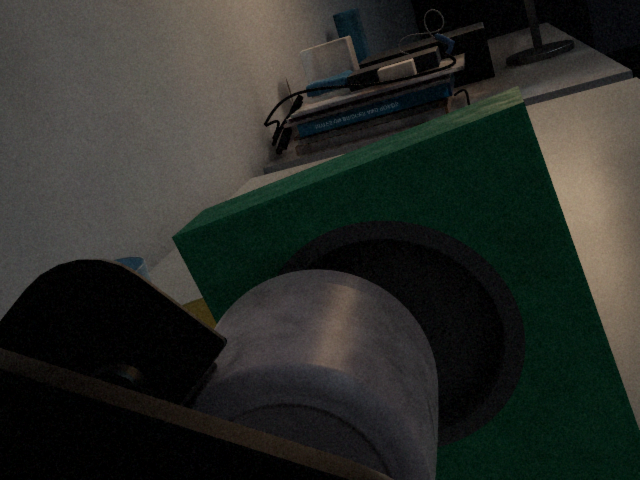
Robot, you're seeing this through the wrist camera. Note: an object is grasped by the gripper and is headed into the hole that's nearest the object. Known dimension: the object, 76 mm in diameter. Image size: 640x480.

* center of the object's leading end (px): (317, 386)
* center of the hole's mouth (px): (388, 343)
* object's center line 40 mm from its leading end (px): (307, 430)
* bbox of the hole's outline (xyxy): [279, 239, 504, 436]
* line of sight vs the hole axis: 31°
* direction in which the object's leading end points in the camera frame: [0.06, -0.07, 1.00]
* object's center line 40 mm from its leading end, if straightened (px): (284, 470)
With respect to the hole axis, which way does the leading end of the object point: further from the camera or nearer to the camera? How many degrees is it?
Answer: further, 19°
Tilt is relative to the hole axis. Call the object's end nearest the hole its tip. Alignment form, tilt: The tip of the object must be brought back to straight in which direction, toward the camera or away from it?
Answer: The tip must be brought back 19° toward the camera.
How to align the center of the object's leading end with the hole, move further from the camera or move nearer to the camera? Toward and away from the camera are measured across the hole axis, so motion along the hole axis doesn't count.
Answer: nearer
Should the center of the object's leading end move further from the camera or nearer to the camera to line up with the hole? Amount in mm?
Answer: nearer, 6.9 mm
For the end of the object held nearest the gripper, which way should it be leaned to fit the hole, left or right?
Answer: left
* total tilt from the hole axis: 19°
